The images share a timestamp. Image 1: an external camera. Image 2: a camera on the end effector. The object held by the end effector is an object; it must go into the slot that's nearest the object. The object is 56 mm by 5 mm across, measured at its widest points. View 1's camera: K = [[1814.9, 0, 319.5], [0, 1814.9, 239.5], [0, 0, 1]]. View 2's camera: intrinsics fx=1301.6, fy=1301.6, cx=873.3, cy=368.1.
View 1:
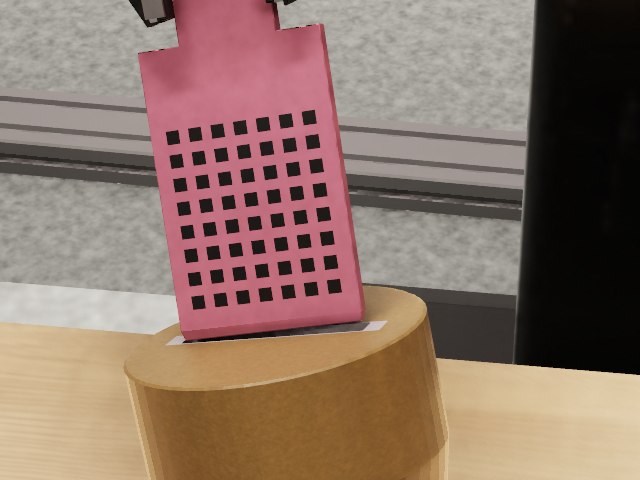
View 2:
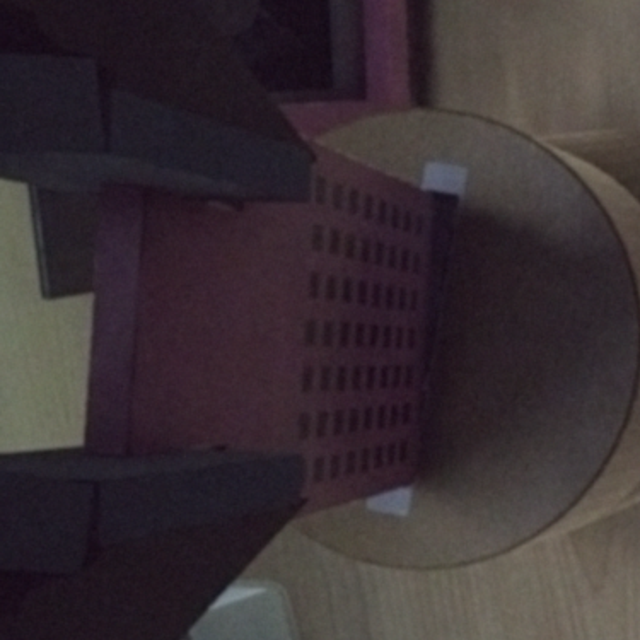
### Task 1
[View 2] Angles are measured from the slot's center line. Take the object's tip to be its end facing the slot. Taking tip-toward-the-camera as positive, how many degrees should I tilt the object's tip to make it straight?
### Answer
10 degrees
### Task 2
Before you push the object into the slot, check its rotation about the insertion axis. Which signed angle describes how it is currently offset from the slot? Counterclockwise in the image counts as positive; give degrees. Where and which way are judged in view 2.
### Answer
+6°
